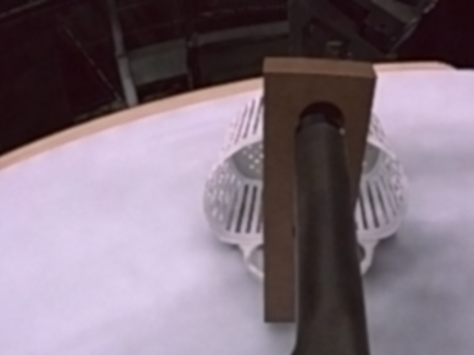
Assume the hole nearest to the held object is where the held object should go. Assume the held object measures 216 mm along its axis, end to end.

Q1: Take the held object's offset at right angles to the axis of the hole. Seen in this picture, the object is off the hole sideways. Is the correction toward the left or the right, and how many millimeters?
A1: Toward the right, 2 mm
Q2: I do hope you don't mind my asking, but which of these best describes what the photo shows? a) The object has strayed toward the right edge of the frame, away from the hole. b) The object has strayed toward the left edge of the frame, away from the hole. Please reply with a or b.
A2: b
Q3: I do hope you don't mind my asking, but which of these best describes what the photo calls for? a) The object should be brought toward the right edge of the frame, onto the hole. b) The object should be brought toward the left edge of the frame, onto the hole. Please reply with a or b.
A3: a
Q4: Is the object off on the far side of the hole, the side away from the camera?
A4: No
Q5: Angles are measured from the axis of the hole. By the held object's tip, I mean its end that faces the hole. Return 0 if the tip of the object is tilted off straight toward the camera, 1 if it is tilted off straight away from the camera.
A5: 0
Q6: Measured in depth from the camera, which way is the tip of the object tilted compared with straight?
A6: Toward the camera
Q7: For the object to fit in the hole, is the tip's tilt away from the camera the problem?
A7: No
